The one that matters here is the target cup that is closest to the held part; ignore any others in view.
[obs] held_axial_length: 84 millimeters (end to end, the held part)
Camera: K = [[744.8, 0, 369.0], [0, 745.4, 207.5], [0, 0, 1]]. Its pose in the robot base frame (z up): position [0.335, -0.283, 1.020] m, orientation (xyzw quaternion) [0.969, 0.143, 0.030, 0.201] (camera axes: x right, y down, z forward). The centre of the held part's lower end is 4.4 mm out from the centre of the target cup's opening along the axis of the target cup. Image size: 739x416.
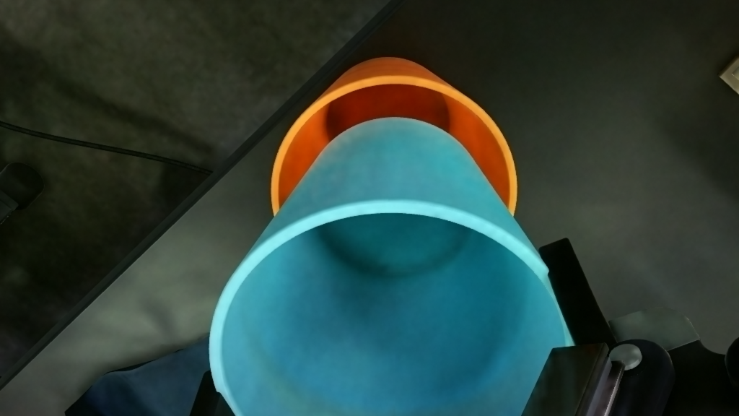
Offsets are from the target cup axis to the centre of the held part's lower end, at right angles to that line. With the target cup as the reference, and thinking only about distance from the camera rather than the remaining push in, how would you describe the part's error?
Closer to the camera than the target
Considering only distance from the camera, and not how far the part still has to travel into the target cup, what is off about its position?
It is too close to the camera
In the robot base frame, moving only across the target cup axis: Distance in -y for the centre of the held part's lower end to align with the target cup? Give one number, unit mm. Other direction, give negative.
0.9
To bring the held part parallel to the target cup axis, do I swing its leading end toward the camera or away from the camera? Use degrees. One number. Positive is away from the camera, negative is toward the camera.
2
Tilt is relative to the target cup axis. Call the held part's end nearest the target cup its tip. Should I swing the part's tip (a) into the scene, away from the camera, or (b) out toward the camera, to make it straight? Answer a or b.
a
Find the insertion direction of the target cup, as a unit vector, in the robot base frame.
[0.00, 0.00, -1.00]
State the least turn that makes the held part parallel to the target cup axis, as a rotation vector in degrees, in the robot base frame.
[-3, 1, 0]
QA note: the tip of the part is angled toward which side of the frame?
Right
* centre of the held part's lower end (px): [394, 199]
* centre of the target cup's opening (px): [394, 197]
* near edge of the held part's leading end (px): [387, 115]
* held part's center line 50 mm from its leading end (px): [392, 284]
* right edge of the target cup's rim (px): [510, 187]
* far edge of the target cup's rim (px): [402, 297]
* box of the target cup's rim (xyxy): [279, 84, 509, 297]
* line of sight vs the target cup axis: 23 deg
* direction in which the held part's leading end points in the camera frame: [0.04, -0.44, 0.90]
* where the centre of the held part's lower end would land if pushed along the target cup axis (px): [394, 194]
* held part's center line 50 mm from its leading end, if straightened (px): [400, 276]
